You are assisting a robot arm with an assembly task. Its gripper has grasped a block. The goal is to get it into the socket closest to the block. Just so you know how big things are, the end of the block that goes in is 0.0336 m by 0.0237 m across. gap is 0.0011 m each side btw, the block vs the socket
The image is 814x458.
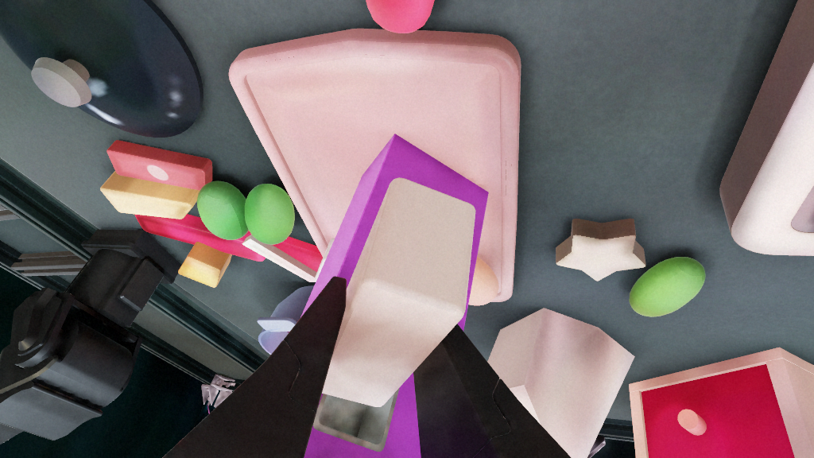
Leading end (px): [359, 354]
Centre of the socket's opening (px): [364, 387]
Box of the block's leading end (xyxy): [314, 304, 398, 411]
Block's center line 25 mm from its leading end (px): [378, 324]
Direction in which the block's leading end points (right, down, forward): [-0.31, 0.58, 0.75]
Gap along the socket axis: 19.0 mm
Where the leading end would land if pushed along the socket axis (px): [339, 365]
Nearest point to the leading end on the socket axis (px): [386, 378]

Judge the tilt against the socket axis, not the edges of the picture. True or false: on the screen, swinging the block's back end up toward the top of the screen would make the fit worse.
True

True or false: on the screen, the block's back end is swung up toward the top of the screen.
True

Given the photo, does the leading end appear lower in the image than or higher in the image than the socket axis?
Higher

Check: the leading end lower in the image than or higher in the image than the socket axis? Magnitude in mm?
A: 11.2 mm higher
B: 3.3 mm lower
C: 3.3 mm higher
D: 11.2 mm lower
A

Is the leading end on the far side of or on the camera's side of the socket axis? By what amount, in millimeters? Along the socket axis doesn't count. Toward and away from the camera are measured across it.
6.1 mm to the camera's side

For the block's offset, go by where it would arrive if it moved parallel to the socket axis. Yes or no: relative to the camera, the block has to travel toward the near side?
No

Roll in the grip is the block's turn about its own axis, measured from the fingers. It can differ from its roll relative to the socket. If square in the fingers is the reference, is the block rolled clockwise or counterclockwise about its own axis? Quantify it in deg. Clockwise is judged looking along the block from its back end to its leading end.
7 degrees clockwise

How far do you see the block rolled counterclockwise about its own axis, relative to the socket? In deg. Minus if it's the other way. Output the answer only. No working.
3

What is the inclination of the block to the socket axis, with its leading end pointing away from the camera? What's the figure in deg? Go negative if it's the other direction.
6

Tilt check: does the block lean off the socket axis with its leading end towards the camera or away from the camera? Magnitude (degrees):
6 degrees away
